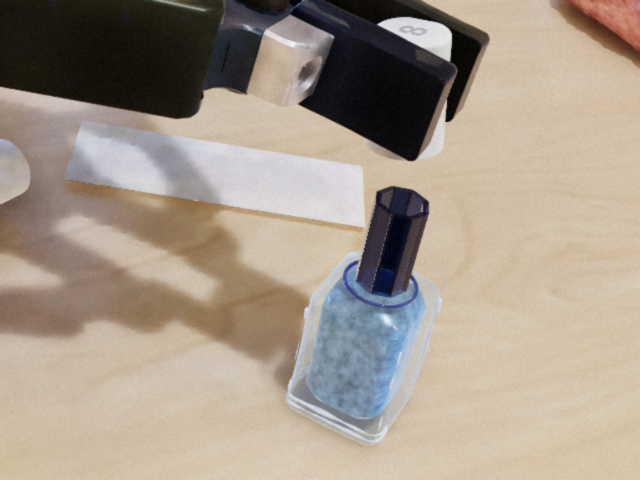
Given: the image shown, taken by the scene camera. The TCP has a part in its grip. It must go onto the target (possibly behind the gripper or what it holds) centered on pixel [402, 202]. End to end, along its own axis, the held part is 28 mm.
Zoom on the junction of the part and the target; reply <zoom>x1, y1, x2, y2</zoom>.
<zoom>230, 0, 530, 300</zoom>
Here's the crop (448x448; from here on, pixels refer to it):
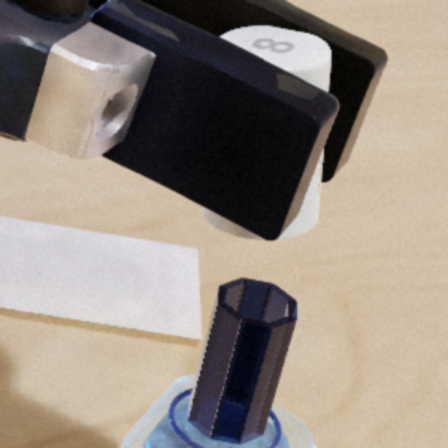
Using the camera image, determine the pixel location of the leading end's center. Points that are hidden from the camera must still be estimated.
(259, 214)
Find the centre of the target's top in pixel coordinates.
(258, 302)
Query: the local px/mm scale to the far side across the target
3.4
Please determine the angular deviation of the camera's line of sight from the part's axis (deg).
63 degrees
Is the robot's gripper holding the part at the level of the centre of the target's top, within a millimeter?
no
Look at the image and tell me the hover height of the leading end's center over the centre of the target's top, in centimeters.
1.53 cm
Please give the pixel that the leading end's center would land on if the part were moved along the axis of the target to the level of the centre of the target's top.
(238, 295)
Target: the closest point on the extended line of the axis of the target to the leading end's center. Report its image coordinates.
(280, 221)
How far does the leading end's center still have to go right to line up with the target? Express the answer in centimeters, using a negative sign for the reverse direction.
+0.32
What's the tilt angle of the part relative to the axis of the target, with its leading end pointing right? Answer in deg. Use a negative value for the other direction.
+9
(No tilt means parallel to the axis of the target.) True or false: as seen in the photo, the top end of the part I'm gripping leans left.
True
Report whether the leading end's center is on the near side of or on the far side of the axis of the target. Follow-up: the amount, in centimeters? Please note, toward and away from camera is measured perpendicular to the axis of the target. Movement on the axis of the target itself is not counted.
far side, 0.04 cm
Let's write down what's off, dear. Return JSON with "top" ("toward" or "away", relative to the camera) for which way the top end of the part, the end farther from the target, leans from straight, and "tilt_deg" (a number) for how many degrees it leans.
{"top": "away", "tilt_deg": 3}
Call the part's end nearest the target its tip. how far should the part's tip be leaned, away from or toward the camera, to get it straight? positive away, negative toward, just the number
+3°
